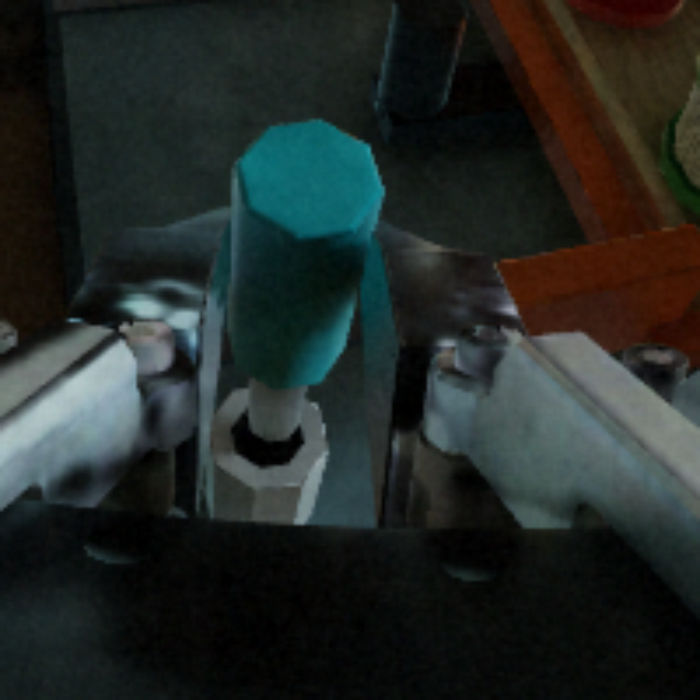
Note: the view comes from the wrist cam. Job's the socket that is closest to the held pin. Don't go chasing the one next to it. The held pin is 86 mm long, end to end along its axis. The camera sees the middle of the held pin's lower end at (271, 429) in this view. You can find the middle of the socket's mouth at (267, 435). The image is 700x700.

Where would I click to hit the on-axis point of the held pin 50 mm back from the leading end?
(289, 311)
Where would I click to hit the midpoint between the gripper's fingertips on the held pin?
(298, 228)
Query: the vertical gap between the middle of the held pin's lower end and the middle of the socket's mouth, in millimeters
2.0 mm
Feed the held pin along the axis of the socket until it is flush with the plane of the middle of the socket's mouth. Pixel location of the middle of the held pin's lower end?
(271, 433)
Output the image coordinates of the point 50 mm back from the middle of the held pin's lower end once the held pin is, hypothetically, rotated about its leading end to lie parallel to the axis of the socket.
(291, 286)
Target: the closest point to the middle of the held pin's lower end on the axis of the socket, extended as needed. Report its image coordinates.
(268, 431)
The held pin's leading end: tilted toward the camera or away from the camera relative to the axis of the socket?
away
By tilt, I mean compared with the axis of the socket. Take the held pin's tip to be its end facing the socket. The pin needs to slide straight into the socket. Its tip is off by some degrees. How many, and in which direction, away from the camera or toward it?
5 degrees, away from the camera.
